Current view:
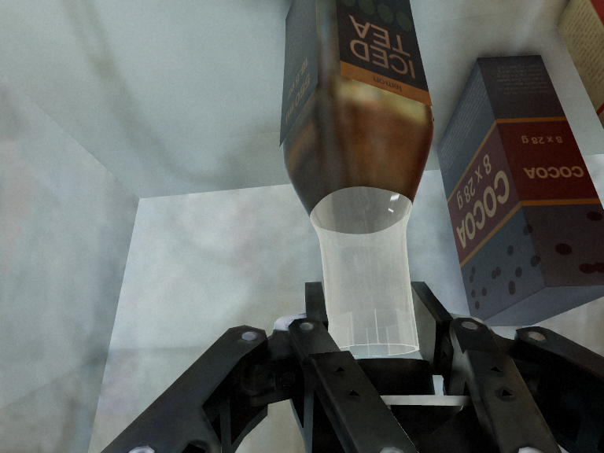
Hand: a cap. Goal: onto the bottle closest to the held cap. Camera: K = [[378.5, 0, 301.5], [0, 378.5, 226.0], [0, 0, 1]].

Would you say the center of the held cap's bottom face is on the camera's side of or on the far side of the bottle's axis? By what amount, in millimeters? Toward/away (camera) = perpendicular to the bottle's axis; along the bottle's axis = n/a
Unclear from this view: probably between 3.0 mm to the camera's side and 9.0 mm to the far side. A closer look or another angle would help.
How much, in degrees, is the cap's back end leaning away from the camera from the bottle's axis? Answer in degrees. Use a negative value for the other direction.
0
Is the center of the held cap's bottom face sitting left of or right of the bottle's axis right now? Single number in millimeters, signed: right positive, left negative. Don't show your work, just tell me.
0.1
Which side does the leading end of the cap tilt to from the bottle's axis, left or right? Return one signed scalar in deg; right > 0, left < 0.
0
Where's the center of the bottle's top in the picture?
x=373, y=350
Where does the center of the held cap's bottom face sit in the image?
x=374, y=363
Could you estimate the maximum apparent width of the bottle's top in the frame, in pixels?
92 px
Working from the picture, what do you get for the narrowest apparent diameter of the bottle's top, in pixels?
12 px
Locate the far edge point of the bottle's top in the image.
x=373, y=356
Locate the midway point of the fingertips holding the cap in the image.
x=362, y=302
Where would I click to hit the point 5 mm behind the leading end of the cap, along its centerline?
x=375, y=378
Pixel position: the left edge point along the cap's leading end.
x=320, y=365
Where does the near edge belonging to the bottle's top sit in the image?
x=372, y=344
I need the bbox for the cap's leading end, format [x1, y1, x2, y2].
[321, 357, 429, 368]
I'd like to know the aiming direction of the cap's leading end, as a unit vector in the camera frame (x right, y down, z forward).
[-0.01, -0.91, 0.43]
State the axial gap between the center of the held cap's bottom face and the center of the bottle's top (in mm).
4.9 mm
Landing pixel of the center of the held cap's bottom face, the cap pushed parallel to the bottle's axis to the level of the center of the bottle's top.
x=373, y=350
